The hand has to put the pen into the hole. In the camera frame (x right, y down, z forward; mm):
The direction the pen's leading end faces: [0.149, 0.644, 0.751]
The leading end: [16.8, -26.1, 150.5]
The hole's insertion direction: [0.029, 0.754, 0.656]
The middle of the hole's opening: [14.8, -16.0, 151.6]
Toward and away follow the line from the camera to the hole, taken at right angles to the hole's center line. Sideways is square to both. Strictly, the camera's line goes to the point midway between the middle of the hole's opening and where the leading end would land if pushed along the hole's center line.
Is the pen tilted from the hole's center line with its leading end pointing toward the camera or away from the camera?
Away

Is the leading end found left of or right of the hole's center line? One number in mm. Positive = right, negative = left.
2

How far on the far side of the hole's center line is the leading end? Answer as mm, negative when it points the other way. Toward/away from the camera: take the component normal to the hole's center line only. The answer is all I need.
6

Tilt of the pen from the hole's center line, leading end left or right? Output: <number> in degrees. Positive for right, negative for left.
6.1
